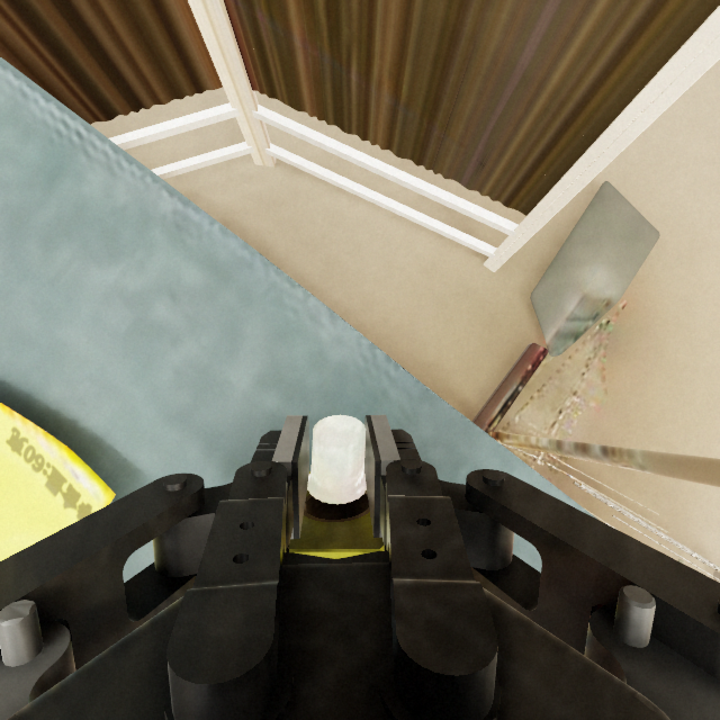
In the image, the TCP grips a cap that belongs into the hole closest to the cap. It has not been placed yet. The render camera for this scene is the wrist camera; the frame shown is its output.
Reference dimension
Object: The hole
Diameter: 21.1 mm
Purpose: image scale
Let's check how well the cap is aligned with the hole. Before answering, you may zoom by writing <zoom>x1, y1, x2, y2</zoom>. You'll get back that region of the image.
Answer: <zoom>270, 390, 440, 560</zoom>
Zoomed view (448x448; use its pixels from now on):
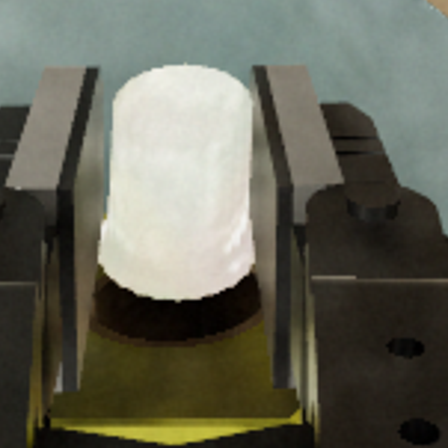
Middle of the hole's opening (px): [179, 297]
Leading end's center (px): [177, 254]
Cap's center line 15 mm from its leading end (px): [177, 149]
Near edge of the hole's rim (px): [182, 341]
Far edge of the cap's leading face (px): [174, 209]
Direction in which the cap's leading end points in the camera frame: [-0.02, 0.94, 0.35]
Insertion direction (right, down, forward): [0.06, 0.98, 0.18]
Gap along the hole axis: 4.2 mm
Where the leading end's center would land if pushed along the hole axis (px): [179, 285]

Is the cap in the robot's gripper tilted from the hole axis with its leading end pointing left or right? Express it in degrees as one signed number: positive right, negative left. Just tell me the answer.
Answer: -3.6

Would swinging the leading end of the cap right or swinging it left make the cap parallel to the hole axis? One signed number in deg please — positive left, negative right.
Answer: -3.6

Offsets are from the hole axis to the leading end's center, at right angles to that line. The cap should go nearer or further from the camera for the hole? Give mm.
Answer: Nearer, 3.1 mm.

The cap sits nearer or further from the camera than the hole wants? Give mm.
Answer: Further, 3.1 mm.

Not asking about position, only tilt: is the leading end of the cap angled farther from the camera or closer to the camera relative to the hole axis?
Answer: Farther

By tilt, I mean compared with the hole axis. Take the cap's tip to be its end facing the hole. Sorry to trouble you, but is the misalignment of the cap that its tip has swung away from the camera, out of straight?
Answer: Yes
